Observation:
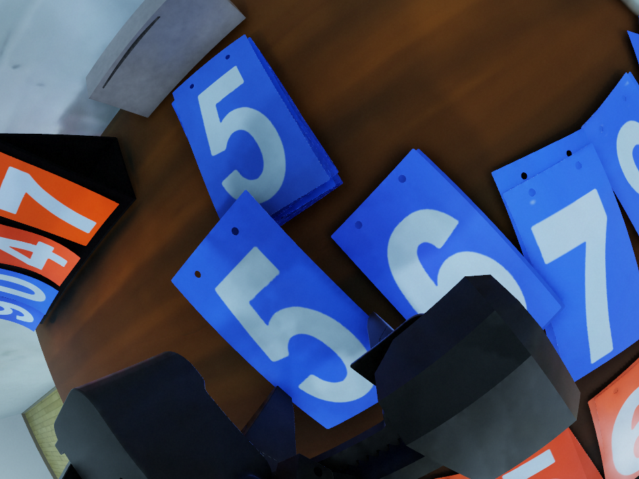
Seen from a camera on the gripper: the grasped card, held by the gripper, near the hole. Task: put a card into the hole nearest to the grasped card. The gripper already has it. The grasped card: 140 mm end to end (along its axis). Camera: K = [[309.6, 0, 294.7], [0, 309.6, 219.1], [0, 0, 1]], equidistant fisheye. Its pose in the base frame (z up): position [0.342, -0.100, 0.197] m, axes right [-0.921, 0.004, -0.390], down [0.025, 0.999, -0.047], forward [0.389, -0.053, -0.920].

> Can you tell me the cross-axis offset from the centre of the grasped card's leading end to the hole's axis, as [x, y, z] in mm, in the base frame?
[-3.2, -2.0, 8.6]
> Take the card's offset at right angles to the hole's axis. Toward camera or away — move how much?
9.2 mm toward the camera.
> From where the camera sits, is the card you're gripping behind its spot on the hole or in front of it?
Behind
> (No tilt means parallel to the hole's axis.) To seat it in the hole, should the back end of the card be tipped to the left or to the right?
left
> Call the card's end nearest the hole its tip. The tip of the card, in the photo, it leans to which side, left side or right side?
left
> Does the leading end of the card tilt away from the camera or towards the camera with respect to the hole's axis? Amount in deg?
towards, 4°
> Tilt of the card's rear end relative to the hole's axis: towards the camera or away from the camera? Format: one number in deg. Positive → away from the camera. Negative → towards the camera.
4
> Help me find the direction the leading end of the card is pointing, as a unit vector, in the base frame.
[0.67, -0.70, 0.22]
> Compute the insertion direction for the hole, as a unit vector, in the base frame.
[0.52, -0.85, 0.00]
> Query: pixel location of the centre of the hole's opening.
[127, 52]
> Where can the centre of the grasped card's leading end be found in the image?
[202, 239]
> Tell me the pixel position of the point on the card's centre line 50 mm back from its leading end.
[263, 303]
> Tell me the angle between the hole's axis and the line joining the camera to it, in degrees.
34°
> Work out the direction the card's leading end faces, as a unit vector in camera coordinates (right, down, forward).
[-0.71, -0.70, 0.09]
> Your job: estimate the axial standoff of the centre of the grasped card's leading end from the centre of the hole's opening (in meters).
0.1747 m
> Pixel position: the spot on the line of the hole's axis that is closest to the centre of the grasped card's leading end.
[196, 235]
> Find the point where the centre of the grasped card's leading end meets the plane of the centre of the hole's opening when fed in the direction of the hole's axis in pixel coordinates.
[132, 59]
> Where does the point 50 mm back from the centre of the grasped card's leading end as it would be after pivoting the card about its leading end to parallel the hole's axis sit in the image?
[241, 319]
